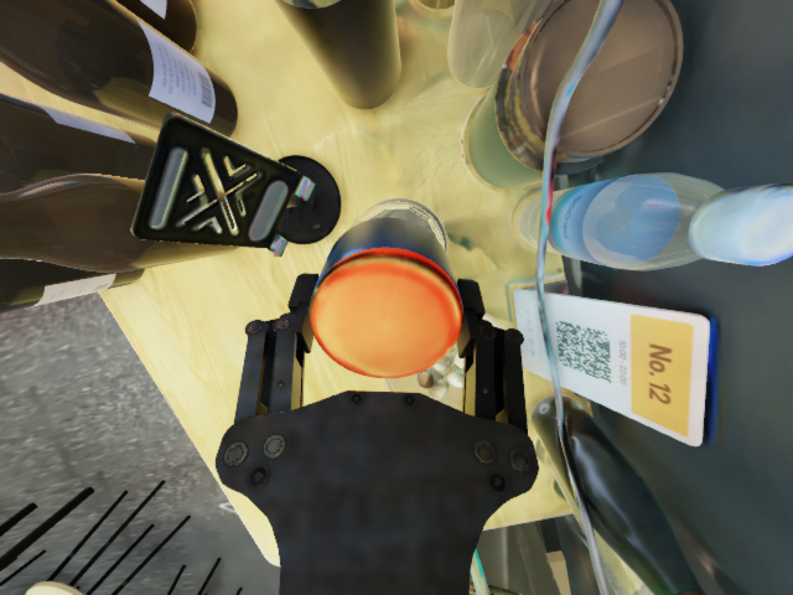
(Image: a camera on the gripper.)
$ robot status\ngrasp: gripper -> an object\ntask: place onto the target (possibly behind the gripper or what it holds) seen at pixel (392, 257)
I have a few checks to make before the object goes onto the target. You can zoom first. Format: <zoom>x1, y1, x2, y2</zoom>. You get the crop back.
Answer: <zoom>230, 100, 500, 370</zoom>
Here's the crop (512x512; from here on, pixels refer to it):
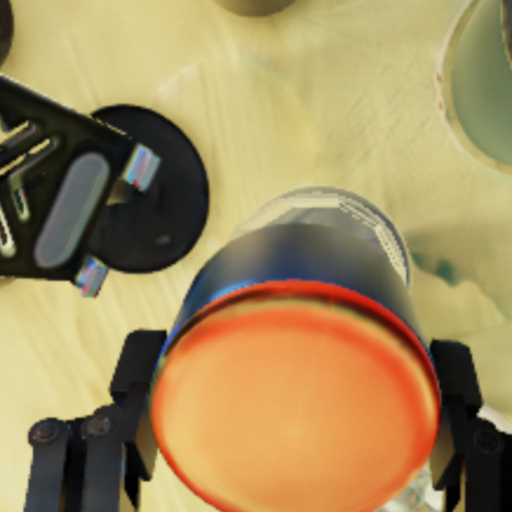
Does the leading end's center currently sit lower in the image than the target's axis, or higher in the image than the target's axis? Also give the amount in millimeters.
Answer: lower, 9.1 mm
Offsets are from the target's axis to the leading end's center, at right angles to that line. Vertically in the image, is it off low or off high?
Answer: Low
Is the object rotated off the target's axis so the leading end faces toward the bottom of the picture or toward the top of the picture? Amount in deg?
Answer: up, 15°
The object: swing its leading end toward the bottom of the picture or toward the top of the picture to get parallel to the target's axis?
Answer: down
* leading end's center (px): [299, 338]
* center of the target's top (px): [307, 299]
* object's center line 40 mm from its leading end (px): [295, 426]
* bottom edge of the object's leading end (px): [300, 432]
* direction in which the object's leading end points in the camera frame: [-0.01, -0.51, 0.86]
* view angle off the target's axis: 9°
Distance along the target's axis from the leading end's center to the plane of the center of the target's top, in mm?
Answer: Hard to tell from nearly end-on: probably 0 to 14 mm. A look from the side would help.
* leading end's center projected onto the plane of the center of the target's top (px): [302, 331]
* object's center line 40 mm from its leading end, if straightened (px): [278, 380]
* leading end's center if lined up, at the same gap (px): [304, 304]
